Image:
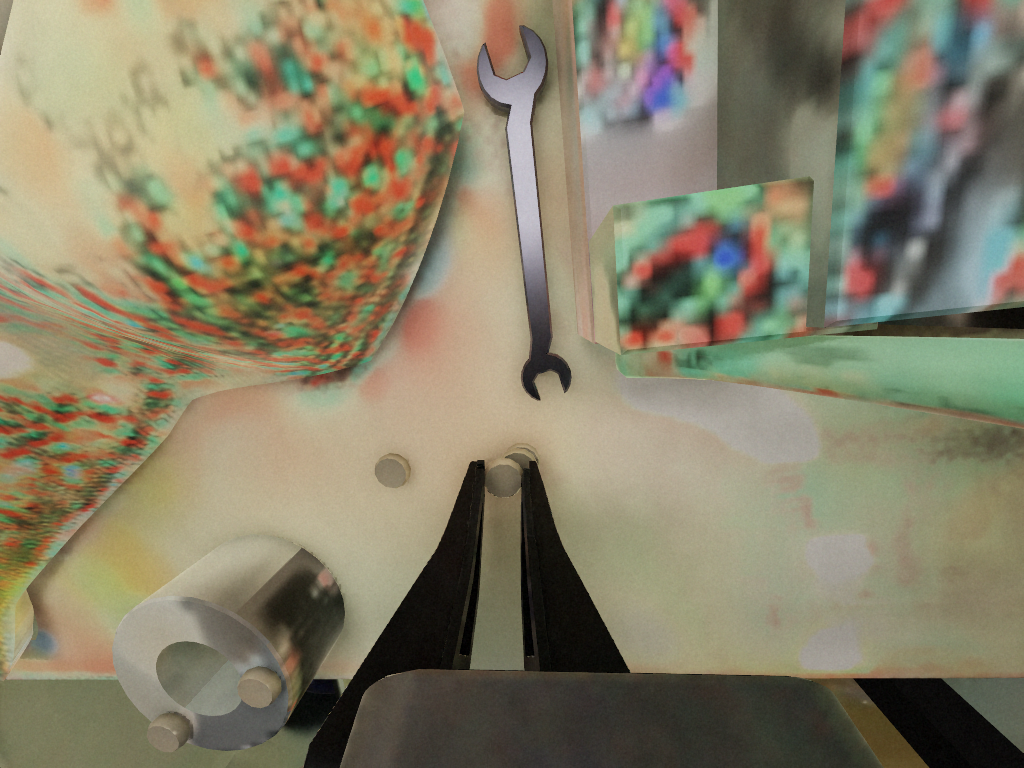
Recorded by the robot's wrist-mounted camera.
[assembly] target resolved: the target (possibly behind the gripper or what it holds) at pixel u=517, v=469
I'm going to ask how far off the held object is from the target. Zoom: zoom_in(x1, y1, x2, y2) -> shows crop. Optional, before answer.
zoom_in(450, 420, 570, 540)
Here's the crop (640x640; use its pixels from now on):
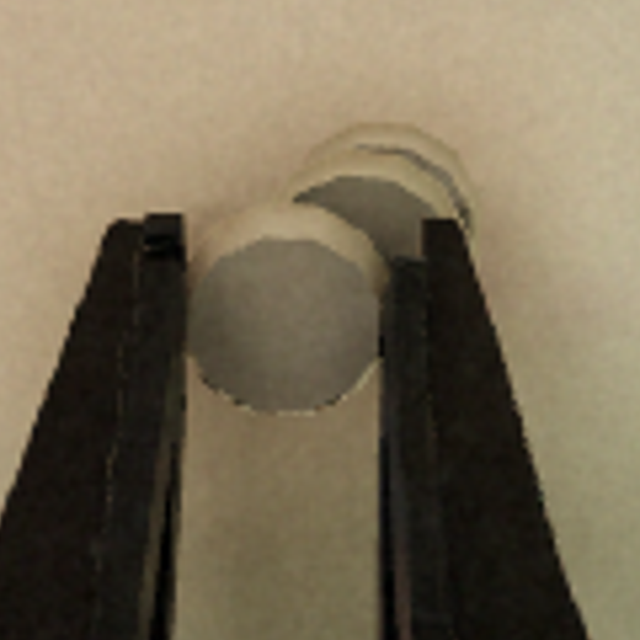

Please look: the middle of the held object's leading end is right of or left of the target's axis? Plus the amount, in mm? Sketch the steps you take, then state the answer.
Leading end at [285, 296], target at [360, 263]
Gap along the axis ≈ 3.0 mm
Pushed straight on, it lands at [289, 278]
Its miss has a component of 66.6 px left
Scale that way ≈ 13.04 px/mm
Offset = 66.6 / 13.04 = 5.1 mm
=> Left, 5.1 mm

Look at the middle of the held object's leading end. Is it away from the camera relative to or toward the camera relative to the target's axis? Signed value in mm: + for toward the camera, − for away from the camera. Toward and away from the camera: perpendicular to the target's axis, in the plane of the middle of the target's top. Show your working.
Leading end at [285, 296], target at [360, 263]
Gap along the axis ≈ 3.0 mm
Pushed straight on, it lands at [289, 278]
Its miss has a component of 27.9 px away from the camera
Scale that way ≈ 11.99 px/mm
Offset = 27.9 / 11.99 = 2.3 mm
=> -2.3
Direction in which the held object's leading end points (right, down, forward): [-0.01, -0.22, 0.98]
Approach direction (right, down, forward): [0.09, -0.21, 0.97]
